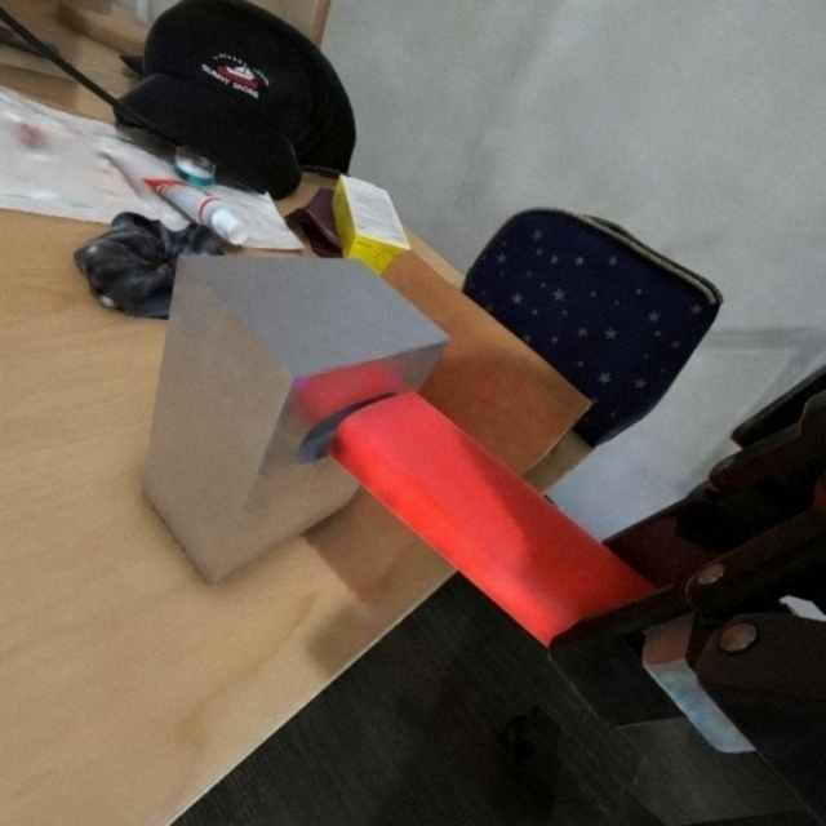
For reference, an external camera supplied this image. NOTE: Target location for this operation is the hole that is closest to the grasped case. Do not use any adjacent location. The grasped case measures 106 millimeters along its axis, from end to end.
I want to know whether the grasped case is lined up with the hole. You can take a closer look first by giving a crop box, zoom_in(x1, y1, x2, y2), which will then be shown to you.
zoom_in(270, 300, 700, 730)
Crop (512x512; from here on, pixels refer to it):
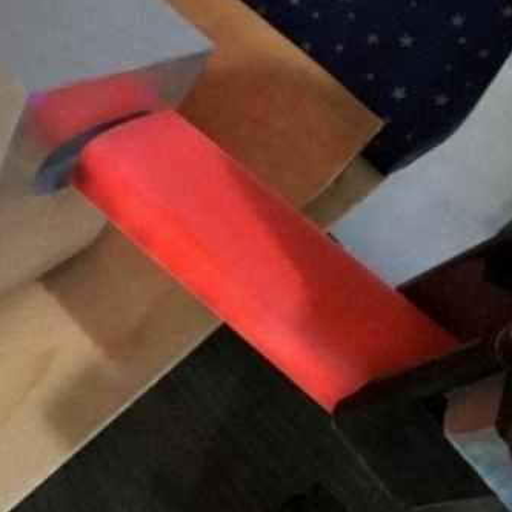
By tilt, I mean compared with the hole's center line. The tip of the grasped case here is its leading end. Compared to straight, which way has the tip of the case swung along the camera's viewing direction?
Away from the camera
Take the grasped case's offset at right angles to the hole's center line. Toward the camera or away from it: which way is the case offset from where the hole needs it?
Away
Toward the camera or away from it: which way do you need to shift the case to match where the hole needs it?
Toward
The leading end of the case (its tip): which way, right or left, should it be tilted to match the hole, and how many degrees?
Right, 5°
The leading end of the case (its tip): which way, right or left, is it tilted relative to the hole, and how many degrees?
Left, 5°
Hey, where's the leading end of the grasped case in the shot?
[128, 145]
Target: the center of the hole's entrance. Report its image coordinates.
[99, 150]
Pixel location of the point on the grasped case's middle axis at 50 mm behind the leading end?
[270, 264]
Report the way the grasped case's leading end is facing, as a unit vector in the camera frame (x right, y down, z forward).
[-0.73, -0.58, 0.36]
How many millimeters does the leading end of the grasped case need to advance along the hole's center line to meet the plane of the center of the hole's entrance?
4.2 mm
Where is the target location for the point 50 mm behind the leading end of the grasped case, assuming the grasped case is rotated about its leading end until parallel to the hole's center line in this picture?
[259, 278]
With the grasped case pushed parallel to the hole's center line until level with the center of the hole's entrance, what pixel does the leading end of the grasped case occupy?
[118, 136]
